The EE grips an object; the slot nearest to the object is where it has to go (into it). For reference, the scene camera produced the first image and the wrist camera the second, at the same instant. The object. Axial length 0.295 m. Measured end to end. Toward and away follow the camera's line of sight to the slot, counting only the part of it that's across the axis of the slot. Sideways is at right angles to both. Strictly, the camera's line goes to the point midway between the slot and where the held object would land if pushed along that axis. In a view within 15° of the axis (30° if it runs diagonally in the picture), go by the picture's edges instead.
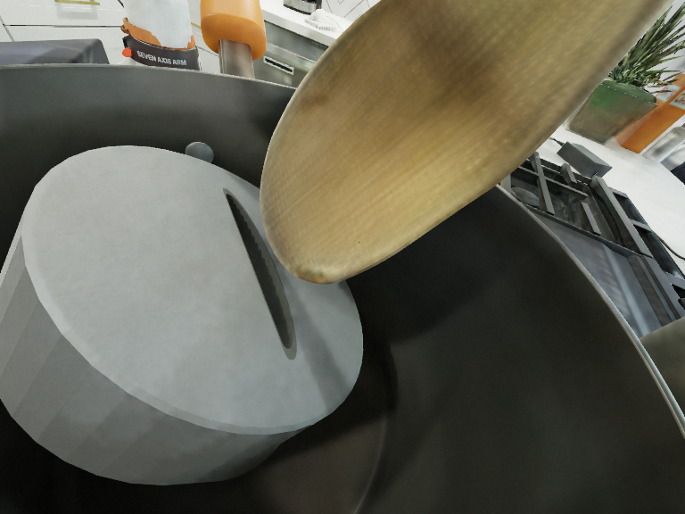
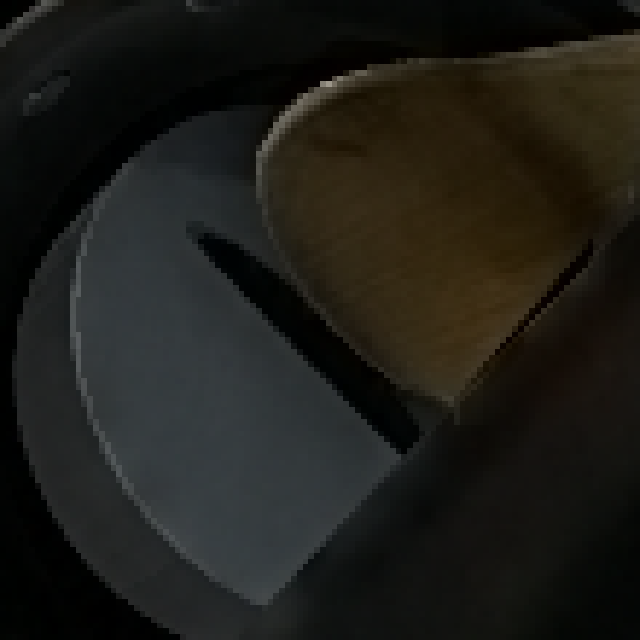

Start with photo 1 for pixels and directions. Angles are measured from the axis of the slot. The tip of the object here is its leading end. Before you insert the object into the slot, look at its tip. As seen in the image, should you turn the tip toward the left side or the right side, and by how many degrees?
The right side, 4.5 degrees
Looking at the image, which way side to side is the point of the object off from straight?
Left
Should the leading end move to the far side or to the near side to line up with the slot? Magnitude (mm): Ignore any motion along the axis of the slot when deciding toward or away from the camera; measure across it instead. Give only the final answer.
7.1 mm to the near side
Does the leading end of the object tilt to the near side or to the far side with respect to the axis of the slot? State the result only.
far side
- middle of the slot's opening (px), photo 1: [261, 259]
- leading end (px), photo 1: [269, 232]
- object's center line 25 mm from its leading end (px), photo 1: [323, 183]
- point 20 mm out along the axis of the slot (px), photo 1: [302, 216]
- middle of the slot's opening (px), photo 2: [332, 355]
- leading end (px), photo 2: [322, 302]
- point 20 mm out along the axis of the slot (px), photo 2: [390, 315]
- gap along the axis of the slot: 5.3 mm
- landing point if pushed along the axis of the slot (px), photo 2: [308, 312]
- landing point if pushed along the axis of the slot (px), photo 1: [260, 242]
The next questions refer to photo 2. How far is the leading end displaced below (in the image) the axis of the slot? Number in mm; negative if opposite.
-8.0
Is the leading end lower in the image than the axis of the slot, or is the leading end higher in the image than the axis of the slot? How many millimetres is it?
8.0 mm higher
